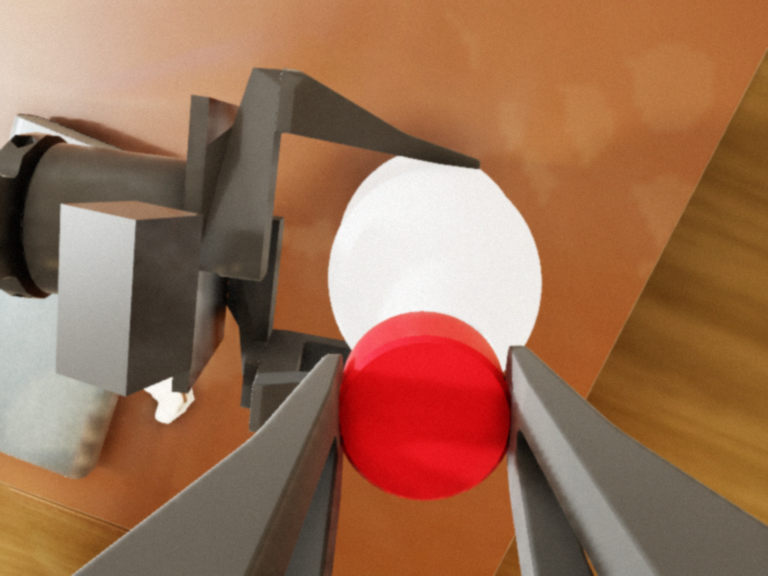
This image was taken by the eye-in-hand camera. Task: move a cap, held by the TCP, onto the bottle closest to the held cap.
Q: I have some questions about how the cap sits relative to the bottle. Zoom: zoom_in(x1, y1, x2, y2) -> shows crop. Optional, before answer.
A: zoom_in(280, 250, 570, 540)
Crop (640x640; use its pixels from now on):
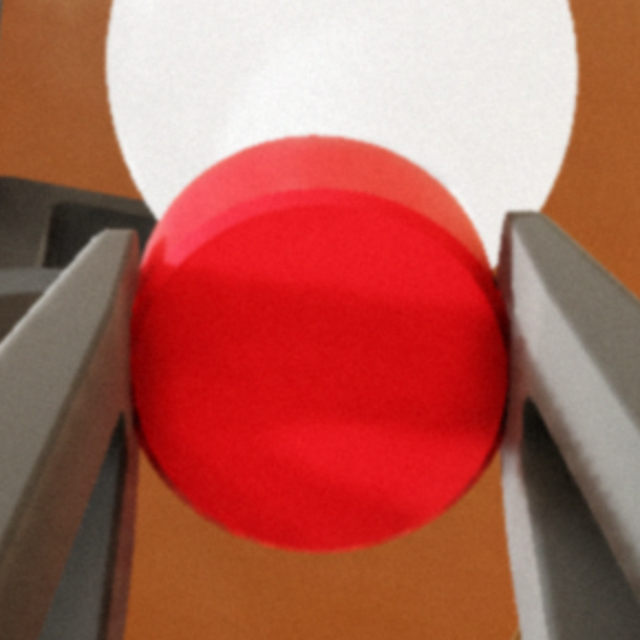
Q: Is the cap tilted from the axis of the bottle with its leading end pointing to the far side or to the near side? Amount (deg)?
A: 1° to the near side
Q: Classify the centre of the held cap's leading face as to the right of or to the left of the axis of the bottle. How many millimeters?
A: 5.4 mm left
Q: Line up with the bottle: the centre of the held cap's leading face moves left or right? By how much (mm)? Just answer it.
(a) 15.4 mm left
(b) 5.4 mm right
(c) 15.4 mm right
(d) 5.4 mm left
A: b
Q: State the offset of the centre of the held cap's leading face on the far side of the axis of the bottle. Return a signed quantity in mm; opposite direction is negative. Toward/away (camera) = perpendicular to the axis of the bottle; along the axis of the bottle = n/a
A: -1.9
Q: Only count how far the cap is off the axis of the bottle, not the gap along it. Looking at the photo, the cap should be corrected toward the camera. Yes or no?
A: No
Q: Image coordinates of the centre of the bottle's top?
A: (368, 258)
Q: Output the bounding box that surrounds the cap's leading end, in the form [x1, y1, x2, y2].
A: [136, 133, 493, 467]
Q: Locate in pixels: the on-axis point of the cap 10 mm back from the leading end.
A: (317, 352)
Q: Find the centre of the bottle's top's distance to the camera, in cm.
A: 14.1 cm
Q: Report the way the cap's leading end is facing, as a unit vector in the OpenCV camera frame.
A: [0.03, -0.23, 0.97]
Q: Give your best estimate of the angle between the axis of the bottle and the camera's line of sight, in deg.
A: 20
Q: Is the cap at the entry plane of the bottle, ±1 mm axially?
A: no
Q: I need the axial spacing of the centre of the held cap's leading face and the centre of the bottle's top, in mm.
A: 16.2
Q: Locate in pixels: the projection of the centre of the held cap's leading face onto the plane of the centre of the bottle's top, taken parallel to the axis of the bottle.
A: (311, 244)
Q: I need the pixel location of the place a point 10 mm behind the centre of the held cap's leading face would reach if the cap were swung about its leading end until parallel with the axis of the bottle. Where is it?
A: (316, 351)
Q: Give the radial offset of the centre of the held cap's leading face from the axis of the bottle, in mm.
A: 5.7
